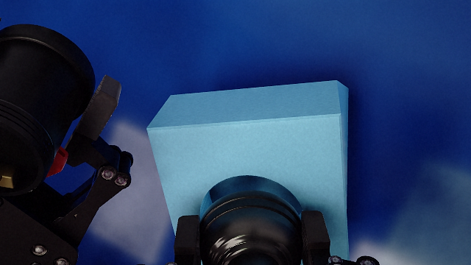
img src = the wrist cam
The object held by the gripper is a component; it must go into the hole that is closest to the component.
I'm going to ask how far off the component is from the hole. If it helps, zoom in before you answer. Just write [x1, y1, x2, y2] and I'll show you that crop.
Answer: [130, 65, 330, 265]
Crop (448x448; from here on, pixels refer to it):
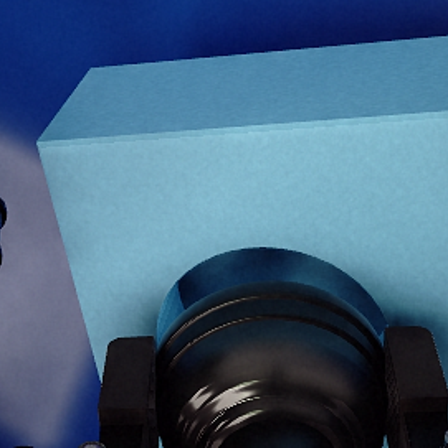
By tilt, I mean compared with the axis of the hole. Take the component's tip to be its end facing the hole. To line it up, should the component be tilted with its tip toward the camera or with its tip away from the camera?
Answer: Tilt it 2° with its tip toward the camera.
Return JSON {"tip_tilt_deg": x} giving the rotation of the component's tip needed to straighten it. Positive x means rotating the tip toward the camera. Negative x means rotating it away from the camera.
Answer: {"tip_tilt_deg": 2}
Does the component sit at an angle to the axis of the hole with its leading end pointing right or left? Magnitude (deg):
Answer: 10° left
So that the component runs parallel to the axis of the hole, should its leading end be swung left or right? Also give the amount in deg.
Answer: 10° right
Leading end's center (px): (268, 375)
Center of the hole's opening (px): (272, 347)
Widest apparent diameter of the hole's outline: 237 px
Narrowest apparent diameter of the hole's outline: 186 px
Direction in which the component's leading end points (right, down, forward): [-0.02, -0.45, 0.89]
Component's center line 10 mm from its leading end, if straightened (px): (261, 414)
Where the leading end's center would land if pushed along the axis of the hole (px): (274, 348)
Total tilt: 10°
